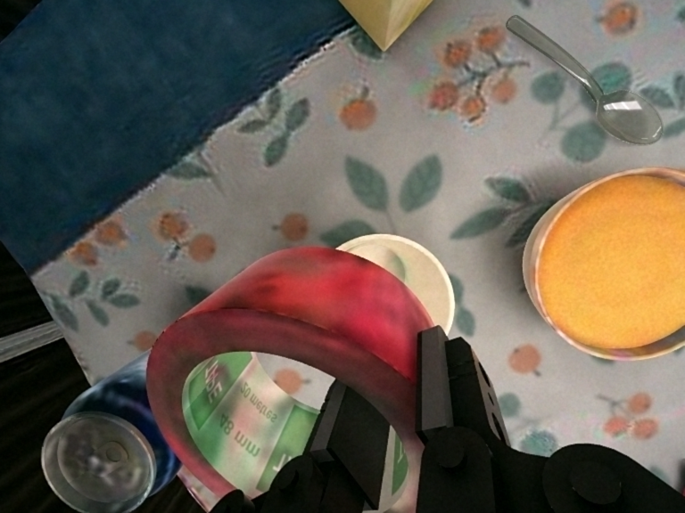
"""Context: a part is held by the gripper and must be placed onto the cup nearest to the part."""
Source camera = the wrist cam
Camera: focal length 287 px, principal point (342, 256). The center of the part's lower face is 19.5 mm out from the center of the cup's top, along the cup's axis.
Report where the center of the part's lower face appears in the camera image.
(325, 352)
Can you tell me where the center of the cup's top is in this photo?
(379, 308)
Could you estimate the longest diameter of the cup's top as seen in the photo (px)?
149 px
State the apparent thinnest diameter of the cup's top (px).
142 px
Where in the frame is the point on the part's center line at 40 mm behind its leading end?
(290, 429)
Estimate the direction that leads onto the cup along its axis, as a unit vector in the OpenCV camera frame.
[0.05, -0.14, 0.99]
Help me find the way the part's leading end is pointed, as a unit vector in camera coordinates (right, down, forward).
[0.25, -0.36, 0.90]
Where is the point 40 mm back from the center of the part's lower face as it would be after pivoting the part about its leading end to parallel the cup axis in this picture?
(312, 409)
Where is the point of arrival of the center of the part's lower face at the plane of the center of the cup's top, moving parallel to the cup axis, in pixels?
(329, 335)
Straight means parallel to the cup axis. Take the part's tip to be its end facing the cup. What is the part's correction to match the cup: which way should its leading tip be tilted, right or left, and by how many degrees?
Left, 11.2 degrees
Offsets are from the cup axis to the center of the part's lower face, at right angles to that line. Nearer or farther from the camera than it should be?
farther
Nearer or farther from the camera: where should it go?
nearer
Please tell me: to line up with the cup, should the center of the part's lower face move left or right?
right
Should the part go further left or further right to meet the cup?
right
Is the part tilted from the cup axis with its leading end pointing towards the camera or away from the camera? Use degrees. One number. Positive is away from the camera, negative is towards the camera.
-14.0
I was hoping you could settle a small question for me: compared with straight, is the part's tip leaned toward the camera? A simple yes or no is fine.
Yes
